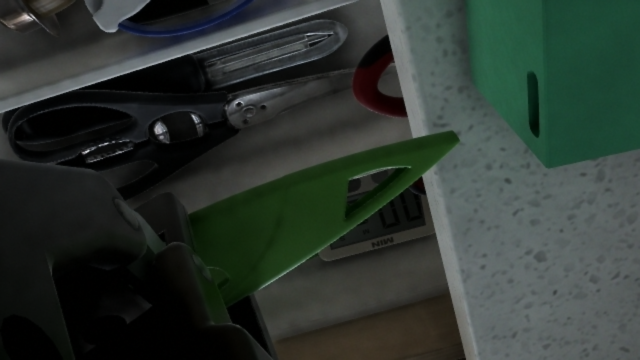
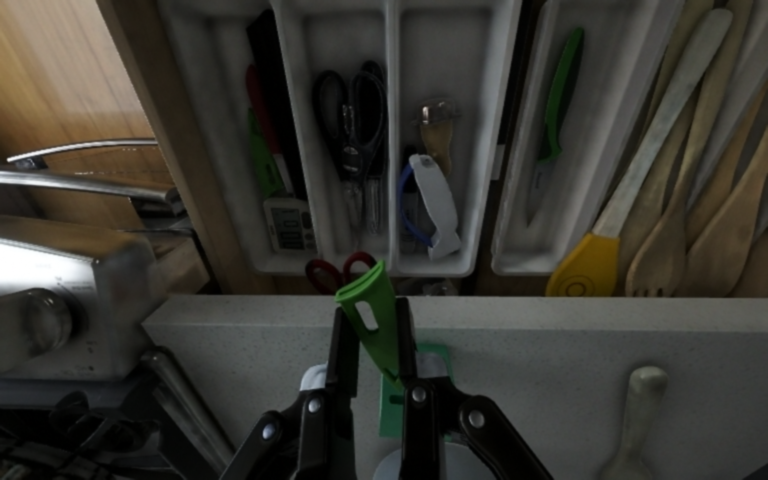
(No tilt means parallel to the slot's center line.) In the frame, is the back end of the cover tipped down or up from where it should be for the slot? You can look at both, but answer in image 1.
down
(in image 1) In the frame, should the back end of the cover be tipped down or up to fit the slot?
up
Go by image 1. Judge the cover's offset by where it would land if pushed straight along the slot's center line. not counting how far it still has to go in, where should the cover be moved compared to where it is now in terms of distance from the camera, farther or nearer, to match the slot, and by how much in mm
farther, 2.1 mm
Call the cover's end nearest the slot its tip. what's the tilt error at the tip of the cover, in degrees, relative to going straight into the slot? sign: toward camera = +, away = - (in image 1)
+3°
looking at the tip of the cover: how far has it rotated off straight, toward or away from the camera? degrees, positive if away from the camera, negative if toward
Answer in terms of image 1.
-3°
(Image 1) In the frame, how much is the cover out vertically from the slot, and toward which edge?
3.2 mm, toward the bottom edge
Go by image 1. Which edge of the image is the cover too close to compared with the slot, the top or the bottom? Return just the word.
bottom
